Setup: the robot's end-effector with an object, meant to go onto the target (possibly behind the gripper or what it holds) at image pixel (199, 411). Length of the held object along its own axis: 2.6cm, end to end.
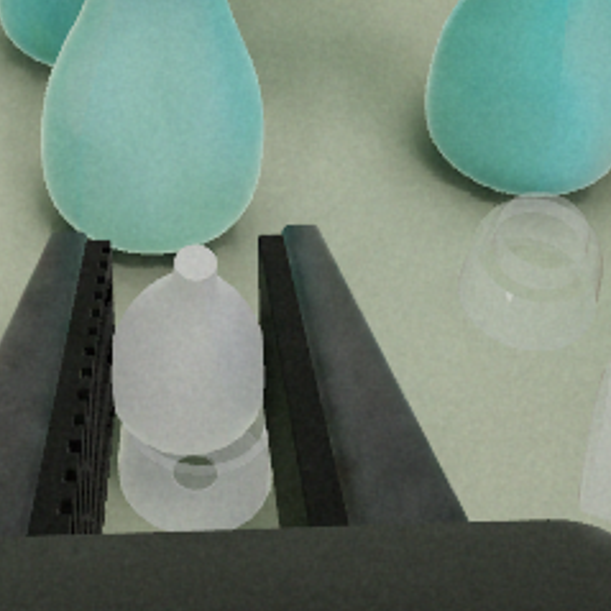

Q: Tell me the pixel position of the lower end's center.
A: (187, 381)

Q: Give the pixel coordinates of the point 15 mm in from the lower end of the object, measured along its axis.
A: (192, 316)

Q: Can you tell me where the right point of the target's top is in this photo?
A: (275, 416)

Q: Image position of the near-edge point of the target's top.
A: (195, 473)

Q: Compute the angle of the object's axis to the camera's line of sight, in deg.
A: 29

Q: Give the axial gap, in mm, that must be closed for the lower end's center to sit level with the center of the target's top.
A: 5 mm

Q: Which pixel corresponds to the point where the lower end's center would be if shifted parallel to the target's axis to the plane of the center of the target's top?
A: (185, 408)

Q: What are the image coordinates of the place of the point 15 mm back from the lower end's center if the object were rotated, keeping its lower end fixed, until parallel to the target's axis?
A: (192, 288)

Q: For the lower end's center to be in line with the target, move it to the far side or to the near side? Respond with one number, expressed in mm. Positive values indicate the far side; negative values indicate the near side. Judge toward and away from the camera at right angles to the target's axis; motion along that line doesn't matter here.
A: 0

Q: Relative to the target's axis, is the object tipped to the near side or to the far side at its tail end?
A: Near side

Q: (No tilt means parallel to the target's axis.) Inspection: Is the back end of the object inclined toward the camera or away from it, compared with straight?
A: The back end is inclined 16° toward the camera.

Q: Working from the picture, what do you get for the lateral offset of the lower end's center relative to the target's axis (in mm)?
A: 2
